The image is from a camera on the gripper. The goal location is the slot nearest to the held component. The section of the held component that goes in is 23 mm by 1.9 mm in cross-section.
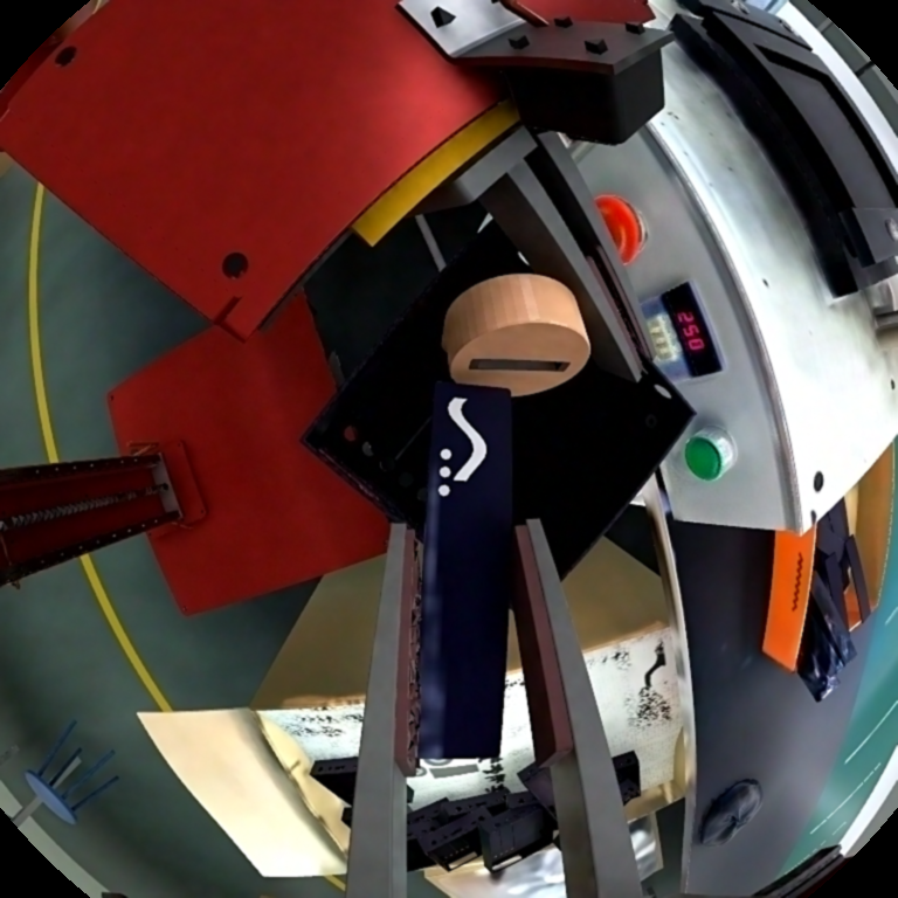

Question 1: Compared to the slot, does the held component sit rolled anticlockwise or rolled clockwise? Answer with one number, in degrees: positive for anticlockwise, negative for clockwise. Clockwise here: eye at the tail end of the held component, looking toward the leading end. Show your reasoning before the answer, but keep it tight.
Across its leading end, its midline runs from (433, 382) to (510, 389)
Matched to the slot, that would run from (434, 381) to (510, 389)
So it's rolled about 2° anticlockwise
=> 2

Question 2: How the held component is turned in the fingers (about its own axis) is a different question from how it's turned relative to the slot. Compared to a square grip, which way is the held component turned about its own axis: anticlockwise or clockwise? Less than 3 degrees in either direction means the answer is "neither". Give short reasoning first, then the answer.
Across its leading end, its midline runs from (433, 382) to (510, 389)
Square in the fingers, that would run from (433, 383) to (511, 387)
So it's rolled about 5° clockwise
=> Clockwise

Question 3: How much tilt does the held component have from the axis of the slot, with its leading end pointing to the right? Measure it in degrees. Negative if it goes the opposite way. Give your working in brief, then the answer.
Leading end at (472, 385)
50 mm back along its center line: (467, 559)
If it were straight, that would be at (492, 558)
The difference has a component of 25.0 px to the left
At about 3.84 px/mm, that's 25.0 / 3.84 = 6.5 mm
Its tail end leans asin(6.5 / 50) = 7° that way, so its leading end points to the right
=> 7
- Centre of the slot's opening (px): (521, 365)
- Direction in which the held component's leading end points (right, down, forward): [0.04, -0.95, 0.31]
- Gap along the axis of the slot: 5.0 mm
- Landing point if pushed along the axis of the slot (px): (470, 371)
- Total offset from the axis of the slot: 15.2 mm
